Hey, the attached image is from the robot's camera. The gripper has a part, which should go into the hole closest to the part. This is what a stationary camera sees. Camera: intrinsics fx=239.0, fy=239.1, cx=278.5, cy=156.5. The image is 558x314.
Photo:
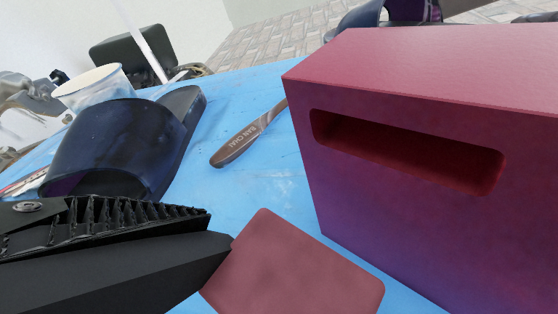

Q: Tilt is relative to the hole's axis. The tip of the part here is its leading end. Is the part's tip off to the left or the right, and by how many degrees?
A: The left, 4.6°
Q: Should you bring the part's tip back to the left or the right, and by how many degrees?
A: The right, 4.6°
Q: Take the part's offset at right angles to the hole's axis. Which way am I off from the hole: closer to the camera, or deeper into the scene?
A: Deeper into the scene.
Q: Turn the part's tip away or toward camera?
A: away
